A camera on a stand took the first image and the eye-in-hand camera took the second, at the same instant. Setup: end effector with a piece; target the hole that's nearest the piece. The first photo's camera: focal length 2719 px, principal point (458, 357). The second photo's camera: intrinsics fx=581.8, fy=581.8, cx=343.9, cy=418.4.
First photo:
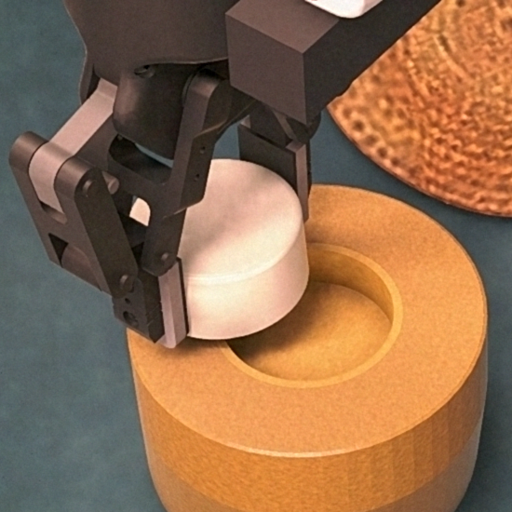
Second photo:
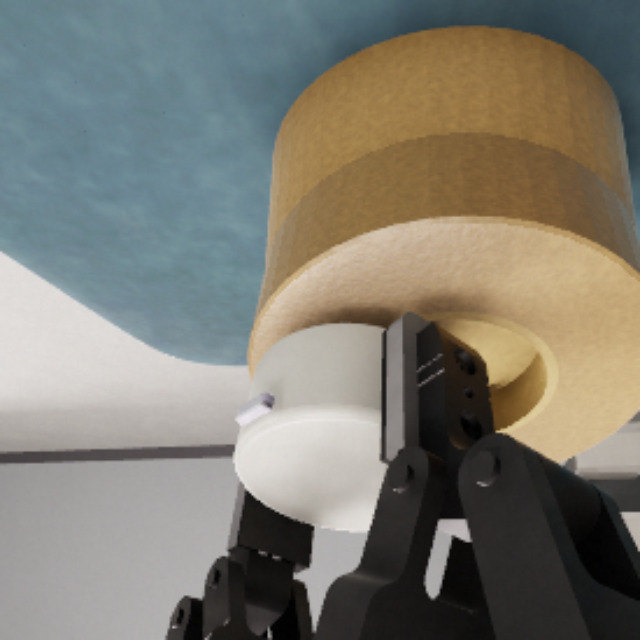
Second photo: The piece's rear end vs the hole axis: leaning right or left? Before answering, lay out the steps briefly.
Leading end at (354, 396)
20 mm back along its center line: (347, 458)
If it were straight, that would be at (349, 460)
The difference has a component of 2.3 px left
At about 4.01 px/mm, that's 2.3 / 4.01 = 0.6 mm
Its rear end leans asin(0.6 / 20) = 2° that way, so its leading end points right
Answer: Left
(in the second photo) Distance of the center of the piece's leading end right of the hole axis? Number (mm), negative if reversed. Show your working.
Leading end at (354, 396), hole at (446, 388)
Gap along the axis ≈ 10.6 mm
Pushed straight in, it lands at (356, 366)
Its miss has a component of 89.9 px left
Scale that way ≈ 3.54 px/mm
Offset = 89.9 / 3.54 = 25.4 mm
Answer: -25.4
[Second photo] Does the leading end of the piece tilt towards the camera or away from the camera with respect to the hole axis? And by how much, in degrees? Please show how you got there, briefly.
If it were straight, the piece would be seen about 53° from end-on
It's seen about 51° from end-on
Its rear end leans 53 - 51 = 2° towards the camera, so its leading end points away from the camera
Answer: 2 degrees away
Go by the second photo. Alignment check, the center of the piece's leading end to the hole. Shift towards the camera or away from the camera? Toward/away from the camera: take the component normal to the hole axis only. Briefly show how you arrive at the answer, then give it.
The second photo: leading end at (354, 396), hole at (446, 388)
The first photo: leading end at (223, 276), hole at (307, 313)
Let g be the gap along the axis, d the offset away from the second photo's camera, and s the offset to the right in the second photo
s ≈ -25.4 mm
In the second photo it looks 1.1 mm out along the axis: 0.79 g + 0.61 d + 0.06 s = 1.1
In the first photo it looks 13.8 mm out along the axis: 0.66 g - 0.75 d + 0.01 s = 13.8
Solving: g = 10.6 mm, d = -9.4 mm
Answer: Away
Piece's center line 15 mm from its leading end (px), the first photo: (218, 243)
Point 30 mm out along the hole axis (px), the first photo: (302, 250)
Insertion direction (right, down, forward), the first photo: [0.01, 0.64, 0.77]
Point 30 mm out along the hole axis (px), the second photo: (450, 479)
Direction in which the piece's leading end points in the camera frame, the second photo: [0.10, -0.79, 0.60]
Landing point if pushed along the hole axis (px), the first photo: (225, 298)
